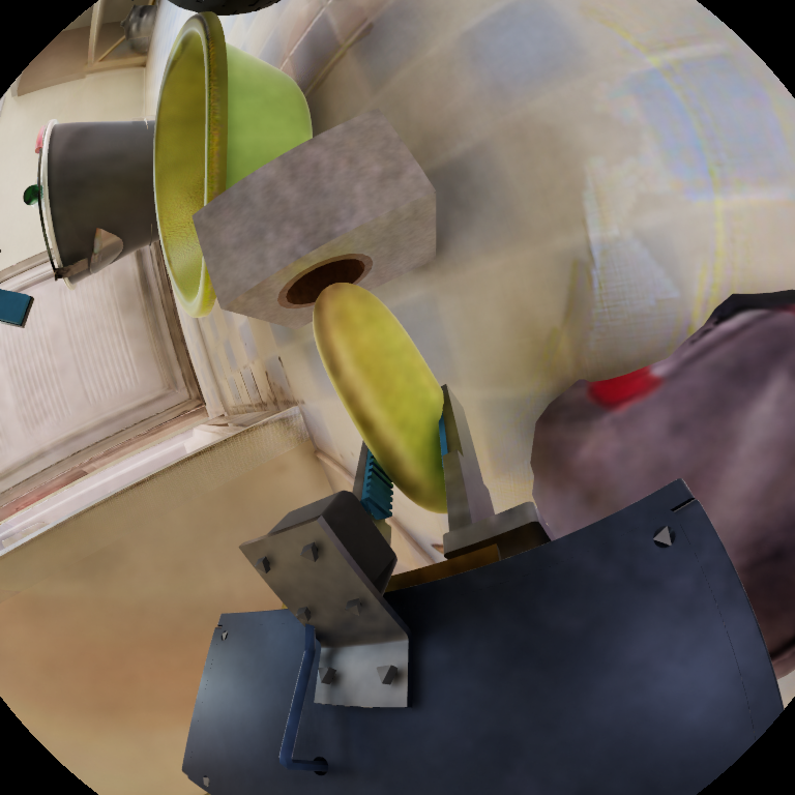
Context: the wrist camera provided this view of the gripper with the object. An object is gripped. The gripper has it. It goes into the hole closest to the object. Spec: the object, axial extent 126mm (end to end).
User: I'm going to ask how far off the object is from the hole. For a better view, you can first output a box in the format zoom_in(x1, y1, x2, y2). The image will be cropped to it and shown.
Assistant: zoom_in(190, 180, 590, 580)
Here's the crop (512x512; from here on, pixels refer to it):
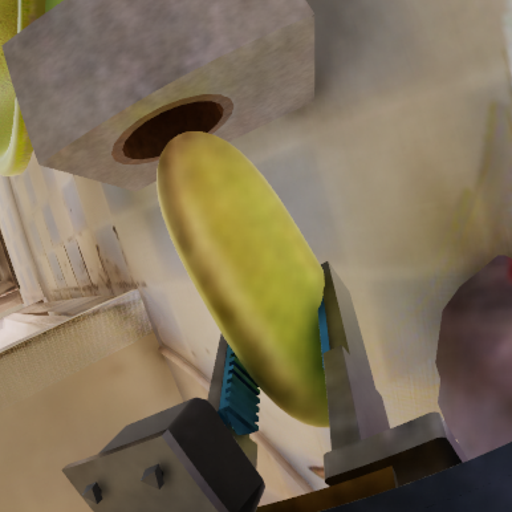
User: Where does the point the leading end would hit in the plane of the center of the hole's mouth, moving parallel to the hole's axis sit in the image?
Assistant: (176, 131)
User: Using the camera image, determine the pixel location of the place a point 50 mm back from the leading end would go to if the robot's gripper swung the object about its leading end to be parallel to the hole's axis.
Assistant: (232, 251)
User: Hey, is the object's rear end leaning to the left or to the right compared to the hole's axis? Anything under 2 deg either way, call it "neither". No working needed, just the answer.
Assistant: right
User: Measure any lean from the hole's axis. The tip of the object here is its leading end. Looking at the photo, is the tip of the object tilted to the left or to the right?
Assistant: To the left.
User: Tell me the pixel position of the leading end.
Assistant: (179, 138)
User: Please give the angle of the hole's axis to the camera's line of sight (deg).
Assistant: 69.0 deg
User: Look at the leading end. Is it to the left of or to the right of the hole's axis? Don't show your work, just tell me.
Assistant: right
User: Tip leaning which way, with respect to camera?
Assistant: Away from the camera.
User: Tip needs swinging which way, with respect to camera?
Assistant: Toward the camera.
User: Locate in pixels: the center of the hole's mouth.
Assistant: (173, 132)
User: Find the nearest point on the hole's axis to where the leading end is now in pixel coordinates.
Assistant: (177, 139)
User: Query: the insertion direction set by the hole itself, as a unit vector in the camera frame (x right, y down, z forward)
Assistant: [-0.43, -0.90, -0.02]
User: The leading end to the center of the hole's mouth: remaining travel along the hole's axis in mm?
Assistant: 3.5 mm
